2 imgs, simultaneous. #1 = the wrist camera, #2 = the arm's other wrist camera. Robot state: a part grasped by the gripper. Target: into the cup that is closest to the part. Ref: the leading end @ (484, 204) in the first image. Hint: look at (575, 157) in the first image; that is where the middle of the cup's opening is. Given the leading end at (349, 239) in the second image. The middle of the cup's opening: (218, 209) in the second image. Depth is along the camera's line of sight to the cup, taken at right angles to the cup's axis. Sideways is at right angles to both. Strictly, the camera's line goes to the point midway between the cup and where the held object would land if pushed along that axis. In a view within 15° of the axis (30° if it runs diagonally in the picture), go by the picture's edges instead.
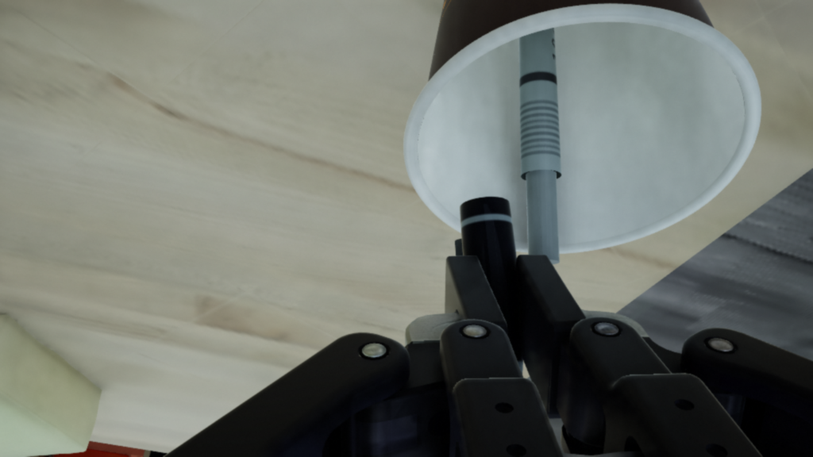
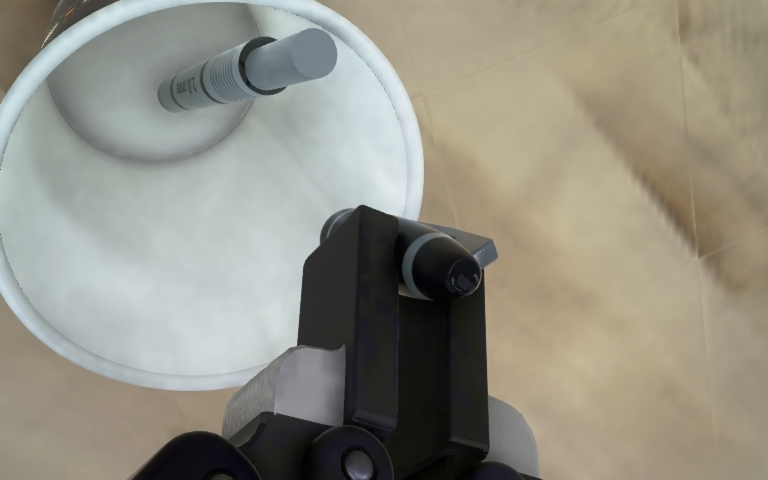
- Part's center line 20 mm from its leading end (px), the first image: (492, 281)
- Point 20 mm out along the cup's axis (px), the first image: (585, 219)
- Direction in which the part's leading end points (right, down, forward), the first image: [-0.06, -0.96, 0.28]
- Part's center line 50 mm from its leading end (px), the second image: (463, 275)
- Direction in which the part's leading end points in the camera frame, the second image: [-0.37, -0.10, 0.92]
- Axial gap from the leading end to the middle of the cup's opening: 11.6 mm
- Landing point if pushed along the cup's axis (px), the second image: (333, 214)
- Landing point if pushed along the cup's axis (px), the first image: (482, 169)
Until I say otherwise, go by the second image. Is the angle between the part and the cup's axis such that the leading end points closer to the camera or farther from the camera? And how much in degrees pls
Farther, 18°
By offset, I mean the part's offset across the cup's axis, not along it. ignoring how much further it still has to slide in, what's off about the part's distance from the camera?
it's too far
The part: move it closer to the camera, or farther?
Closer
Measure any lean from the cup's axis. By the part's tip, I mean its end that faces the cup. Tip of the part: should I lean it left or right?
Right.
